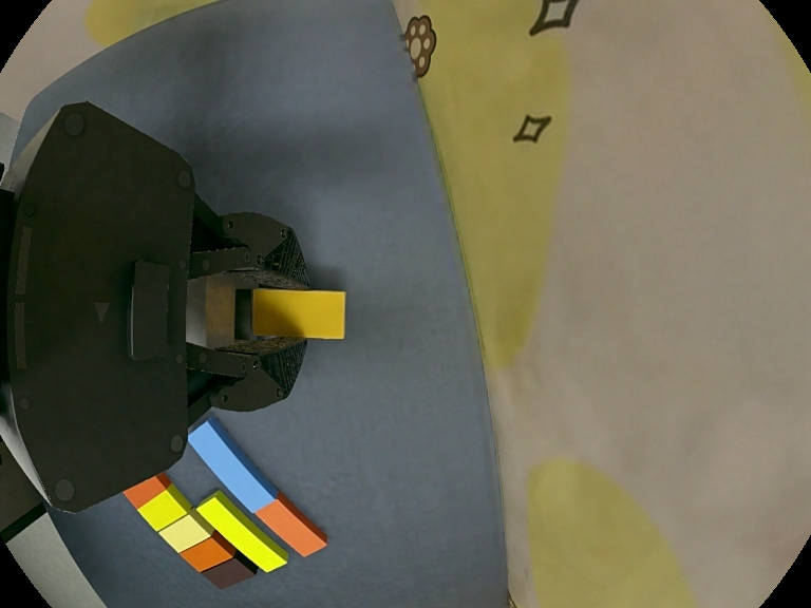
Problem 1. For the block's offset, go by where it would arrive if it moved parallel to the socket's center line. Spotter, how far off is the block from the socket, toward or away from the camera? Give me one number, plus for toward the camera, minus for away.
-6 mm
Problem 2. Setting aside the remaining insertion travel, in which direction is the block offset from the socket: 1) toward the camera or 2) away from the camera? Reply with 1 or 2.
2
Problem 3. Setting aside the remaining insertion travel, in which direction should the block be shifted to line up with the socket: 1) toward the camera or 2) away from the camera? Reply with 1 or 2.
1
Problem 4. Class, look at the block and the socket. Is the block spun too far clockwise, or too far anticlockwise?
anticlockwise
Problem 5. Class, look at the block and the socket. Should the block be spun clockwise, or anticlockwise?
clockwise
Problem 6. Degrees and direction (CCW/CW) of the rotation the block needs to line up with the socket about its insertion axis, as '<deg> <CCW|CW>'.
4.6 CW
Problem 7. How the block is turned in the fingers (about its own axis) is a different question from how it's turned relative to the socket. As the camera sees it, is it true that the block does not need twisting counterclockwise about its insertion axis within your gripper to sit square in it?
Yes
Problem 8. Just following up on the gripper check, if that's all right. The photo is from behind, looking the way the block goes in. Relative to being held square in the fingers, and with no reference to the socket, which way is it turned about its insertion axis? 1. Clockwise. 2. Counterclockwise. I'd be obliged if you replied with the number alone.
2
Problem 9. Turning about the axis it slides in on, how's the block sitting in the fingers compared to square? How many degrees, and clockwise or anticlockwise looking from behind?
5.3 degrees anticlockwise
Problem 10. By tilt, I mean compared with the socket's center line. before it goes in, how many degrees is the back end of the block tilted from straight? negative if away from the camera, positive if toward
-11.3°
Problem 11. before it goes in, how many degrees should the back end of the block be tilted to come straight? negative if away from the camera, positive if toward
+11.3°
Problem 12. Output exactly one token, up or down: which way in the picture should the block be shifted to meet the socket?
down
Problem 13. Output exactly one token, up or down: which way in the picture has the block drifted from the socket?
up
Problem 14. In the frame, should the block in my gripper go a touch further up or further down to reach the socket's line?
down
